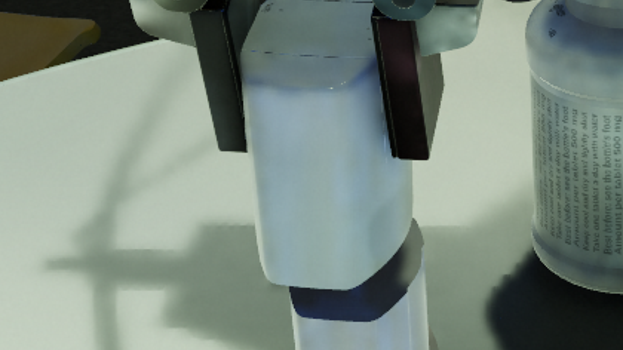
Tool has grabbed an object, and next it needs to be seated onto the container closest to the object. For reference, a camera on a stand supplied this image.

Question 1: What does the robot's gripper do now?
Move the object 3.4 mm right and 4.7 mm toward the camera. Then slide it straight on.
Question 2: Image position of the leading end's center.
[336, 224]
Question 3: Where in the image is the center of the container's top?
[356, 263]
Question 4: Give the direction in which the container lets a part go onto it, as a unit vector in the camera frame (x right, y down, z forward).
[0.08, 0.87, 0.48]
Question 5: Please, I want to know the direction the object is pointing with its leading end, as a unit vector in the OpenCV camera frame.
[0.07, 0.86, 0.51]
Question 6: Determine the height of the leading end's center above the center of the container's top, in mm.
6.7 mm
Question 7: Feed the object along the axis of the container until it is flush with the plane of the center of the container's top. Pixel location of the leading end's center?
[338, 252]
